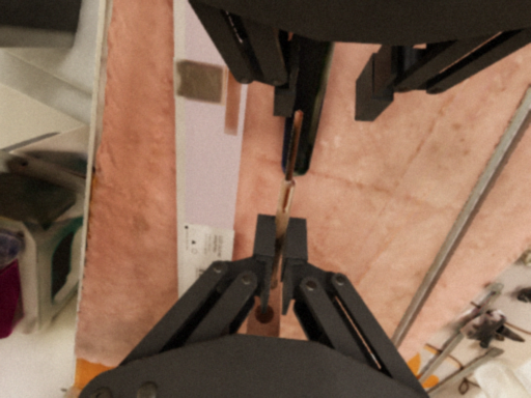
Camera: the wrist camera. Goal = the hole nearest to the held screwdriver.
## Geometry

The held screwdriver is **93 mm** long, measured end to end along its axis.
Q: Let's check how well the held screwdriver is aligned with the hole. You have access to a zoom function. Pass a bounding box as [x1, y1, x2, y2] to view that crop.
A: [210, 230, 320, 340]
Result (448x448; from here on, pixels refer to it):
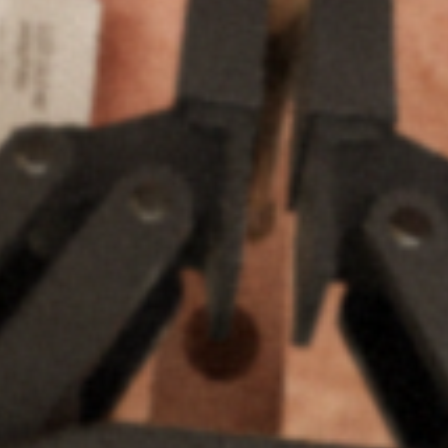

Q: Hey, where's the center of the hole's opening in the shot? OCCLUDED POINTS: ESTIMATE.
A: (221, 340)

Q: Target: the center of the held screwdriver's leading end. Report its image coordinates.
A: (247, 217)

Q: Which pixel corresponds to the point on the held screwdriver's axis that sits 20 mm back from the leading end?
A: (263, 127)

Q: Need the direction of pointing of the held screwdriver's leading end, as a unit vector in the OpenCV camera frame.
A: [-0.08, 0.72, 0.69]

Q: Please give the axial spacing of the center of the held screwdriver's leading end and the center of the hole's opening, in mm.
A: 28.9

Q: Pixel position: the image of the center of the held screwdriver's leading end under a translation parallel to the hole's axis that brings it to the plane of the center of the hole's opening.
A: (228, 318)

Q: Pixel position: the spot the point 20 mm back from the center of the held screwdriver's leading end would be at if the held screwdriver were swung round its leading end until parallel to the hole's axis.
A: (263, 127)

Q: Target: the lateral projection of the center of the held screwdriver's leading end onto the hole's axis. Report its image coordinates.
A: (239, 239)

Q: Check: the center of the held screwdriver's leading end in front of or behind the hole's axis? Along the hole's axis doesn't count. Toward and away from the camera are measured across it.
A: behind

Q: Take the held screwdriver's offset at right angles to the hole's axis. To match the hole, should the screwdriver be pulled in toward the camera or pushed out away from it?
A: Pulled in
